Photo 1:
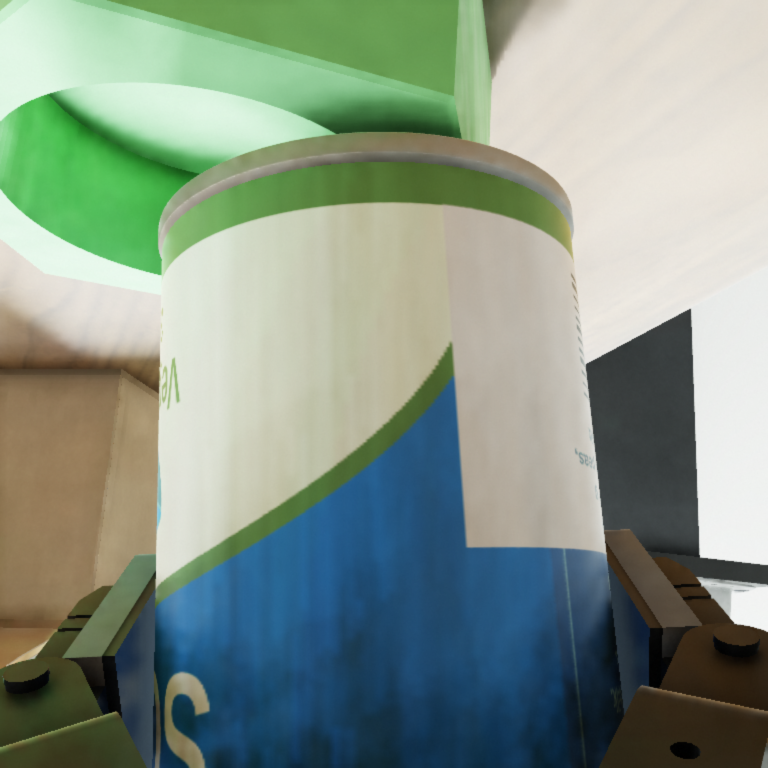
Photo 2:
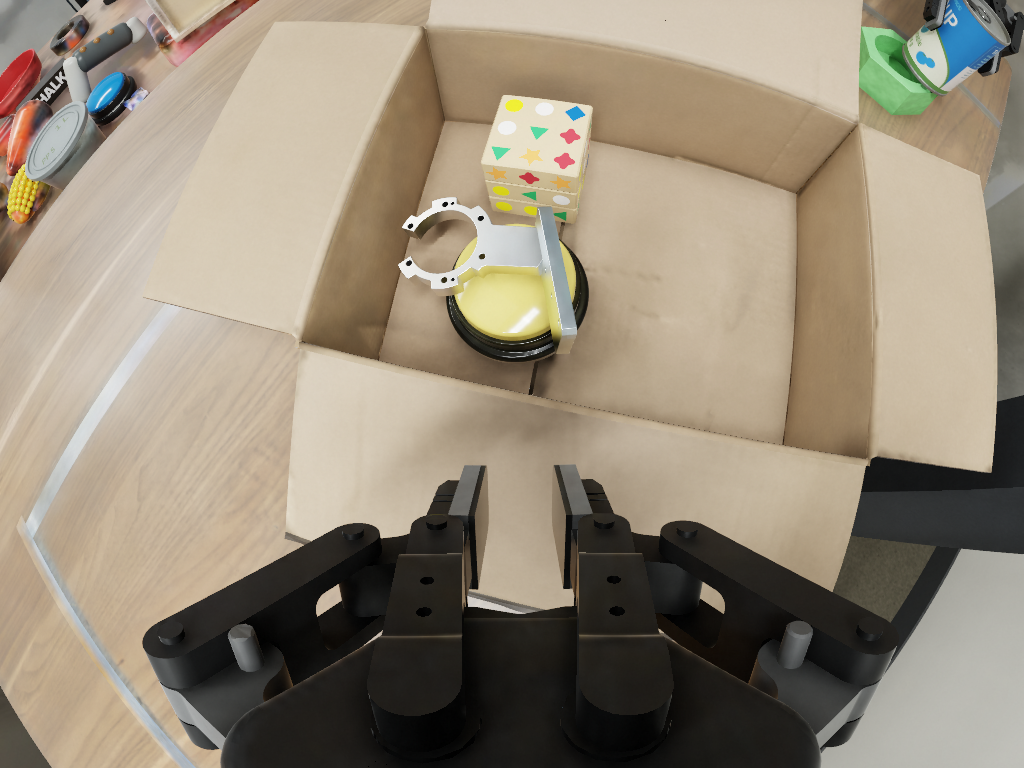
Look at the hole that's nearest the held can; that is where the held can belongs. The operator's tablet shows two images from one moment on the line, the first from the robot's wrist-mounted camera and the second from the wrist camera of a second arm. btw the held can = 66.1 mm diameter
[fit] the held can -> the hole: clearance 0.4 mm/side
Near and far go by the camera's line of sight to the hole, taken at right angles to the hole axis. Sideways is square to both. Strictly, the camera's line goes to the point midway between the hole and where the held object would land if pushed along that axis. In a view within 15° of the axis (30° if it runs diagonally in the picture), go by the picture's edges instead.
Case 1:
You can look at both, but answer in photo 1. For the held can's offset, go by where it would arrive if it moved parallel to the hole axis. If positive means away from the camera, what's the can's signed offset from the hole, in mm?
-5 mm
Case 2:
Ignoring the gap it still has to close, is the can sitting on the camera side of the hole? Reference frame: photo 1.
Yes
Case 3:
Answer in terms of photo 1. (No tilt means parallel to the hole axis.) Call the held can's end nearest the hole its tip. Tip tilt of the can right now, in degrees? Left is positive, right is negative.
+6.7°
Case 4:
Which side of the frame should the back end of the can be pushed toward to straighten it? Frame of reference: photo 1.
Left
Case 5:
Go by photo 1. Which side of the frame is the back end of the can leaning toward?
Right
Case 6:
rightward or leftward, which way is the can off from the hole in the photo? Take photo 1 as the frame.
rightward
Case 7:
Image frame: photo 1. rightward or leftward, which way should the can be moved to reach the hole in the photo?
leftward
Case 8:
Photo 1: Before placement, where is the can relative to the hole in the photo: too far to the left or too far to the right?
It's too far to the right.
